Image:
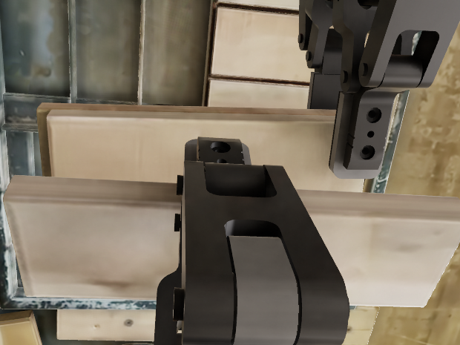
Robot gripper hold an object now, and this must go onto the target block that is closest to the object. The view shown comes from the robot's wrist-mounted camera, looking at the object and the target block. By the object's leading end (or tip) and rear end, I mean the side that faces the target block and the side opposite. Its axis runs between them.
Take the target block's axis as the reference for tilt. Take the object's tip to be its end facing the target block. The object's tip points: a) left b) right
b
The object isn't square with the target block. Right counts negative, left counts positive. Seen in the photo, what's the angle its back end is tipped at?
8°
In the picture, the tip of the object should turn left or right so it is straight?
left
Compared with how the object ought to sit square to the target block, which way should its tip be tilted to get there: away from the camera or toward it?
Away from the camera
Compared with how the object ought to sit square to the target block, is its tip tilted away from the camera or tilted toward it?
Toward it
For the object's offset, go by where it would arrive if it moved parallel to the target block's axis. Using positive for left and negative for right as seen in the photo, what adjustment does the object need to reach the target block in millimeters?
+1.1 mm
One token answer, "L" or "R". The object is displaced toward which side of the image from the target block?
R
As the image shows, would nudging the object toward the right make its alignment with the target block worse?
Yes
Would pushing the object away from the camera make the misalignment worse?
Yes
